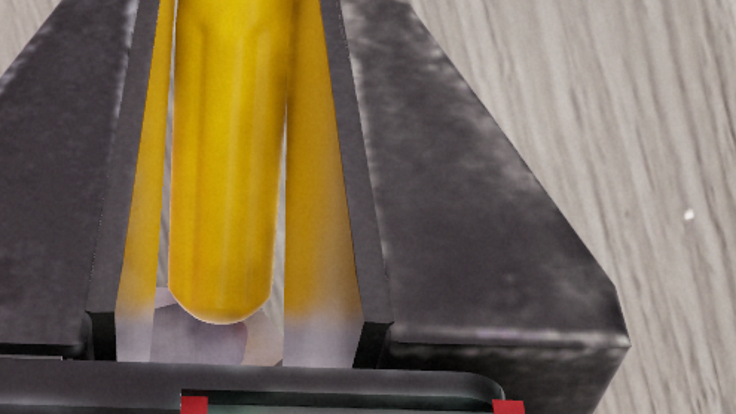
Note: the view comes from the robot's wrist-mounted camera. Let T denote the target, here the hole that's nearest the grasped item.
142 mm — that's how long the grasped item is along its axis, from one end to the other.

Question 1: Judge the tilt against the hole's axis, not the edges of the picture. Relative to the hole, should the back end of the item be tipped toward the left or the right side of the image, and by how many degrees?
Toward the left side, 4 degrees
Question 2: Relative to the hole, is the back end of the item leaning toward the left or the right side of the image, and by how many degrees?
Toward the right side, 4 degrees
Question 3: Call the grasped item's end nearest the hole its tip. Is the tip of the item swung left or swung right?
It's swung left.
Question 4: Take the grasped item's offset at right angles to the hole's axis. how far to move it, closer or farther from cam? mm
closer, 2.7 mm
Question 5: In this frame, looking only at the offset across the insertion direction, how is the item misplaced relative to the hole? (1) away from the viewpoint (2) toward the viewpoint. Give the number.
1
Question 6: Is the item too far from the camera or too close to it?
Too far from the camera, by 2.7 mm.
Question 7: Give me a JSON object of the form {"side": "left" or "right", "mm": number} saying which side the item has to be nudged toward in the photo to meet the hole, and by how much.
{"side": "left", "mm": 6.4}
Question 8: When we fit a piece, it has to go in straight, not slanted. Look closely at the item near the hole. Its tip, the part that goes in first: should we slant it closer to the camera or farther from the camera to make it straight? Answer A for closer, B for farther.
B
